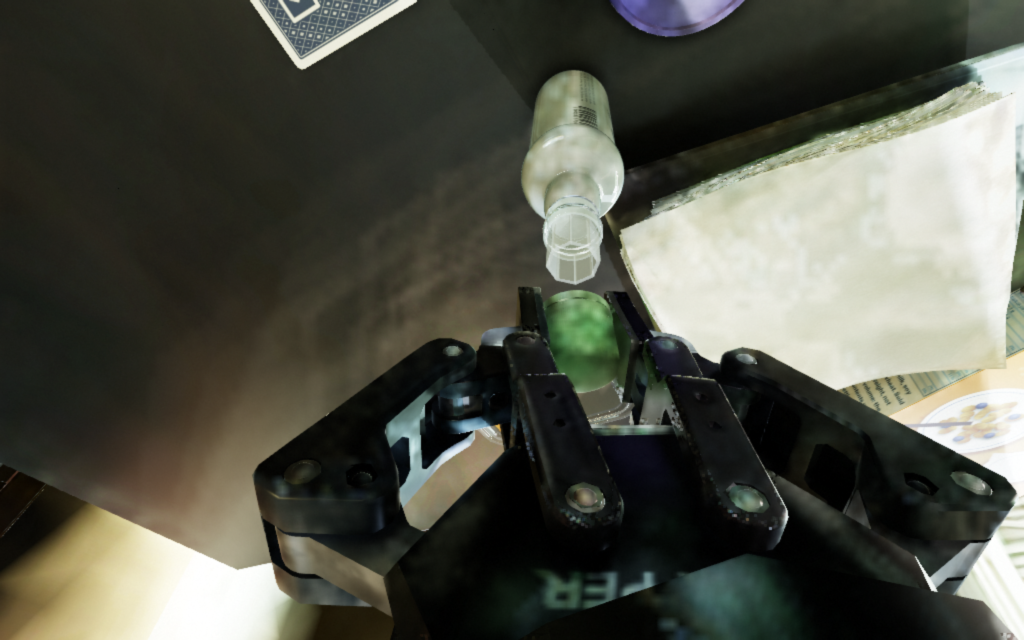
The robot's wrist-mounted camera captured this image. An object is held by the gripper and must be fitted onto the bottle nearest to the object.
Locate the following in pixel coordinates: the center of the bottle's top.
[572, 263]

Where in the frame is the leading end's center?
[573, 316]

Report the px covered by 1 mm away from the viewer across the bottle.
2.1

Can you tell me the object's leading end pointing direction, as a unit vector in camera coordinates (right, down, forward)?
[-0.01, -0.74, 0.67]

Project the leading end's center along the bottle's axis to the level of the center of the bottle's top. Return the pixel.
[572, 260]

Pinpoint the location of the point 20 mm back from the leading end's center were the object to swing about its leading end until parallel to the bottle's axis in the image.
[573, 360]

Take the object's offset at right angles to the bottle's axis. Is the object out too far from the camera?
No

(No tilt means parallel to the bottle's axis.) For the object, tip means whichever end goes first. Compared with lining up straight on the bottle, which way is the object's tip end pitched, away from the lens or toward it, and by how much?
Toward the lens, 5°

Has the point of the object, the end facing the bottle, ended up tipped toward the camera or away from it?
Toward the camera

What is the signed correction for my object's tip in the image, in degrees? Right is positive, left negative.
5°
